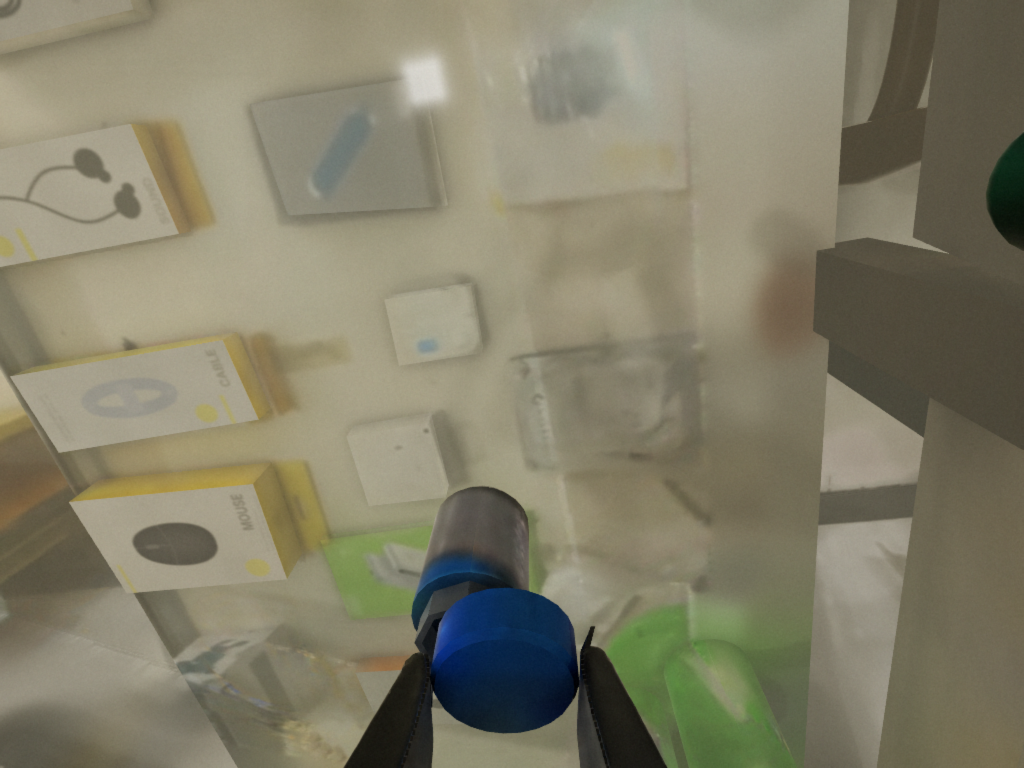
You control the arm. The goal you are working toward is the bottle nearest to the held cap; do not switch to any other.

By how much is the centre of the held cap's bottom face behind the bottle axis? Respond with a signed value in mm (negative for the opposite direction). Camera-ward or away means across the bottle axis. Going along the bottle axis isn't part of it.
-6.1
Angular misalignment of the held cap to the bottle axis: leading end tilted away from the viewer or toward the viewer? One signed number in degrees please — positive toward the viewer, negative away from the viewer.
+1
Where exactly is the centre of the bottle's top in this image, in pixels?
[466, 645]
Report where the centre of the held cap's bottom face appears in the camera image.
[506, 639]
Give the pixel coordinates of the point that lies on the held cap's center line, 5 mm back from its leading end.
[505, 663]
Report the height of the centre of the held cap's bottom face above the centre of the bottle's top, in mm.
3.1 mm
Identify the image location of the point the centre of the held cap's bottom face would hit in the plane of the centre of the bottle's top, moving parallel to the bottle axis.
[506, 626]
